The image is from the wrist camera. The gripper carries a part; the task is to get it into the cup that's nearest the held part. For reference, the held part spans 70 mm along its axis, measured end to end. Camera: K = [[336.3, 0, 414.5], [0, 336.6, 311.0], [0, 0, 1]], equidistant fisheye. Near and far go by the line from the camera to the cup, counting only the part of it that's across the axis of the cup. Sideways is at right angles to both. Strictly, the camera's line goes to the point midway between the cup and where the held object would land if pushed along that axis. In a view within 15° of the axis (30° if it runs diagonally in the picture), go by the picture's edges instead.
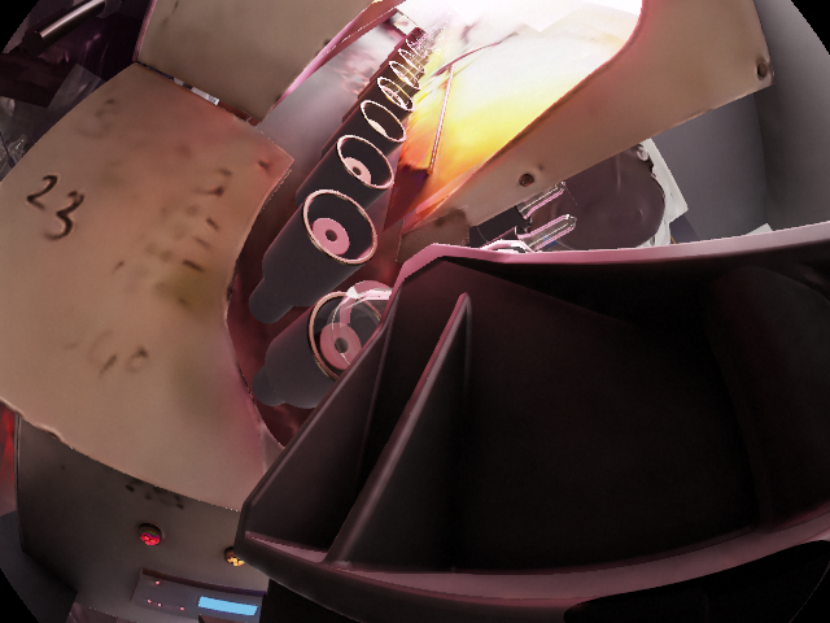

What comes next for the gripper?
Swing the part's tail end 4 deg toward the top of the picture, pivoting on its leading end. Move the part 5 mm away from the viewer. Then push it straight in.
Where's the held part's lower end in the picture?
x=356, y=337
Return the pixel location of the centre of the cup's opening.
x=354, y=338
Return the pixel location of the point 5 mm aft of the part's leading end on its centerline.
x=365, y=333
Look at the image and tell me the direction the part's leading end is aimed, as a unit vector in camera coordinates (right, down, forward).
[-0.70, 0.30, 0.65]
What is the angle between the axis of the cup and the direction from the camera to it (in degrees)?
40 deg
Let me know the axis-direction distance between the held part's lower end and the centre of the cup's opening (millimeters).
8 mm
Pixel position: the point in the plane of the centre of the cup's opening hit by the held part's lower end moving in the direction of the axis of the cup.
x=344, y=343
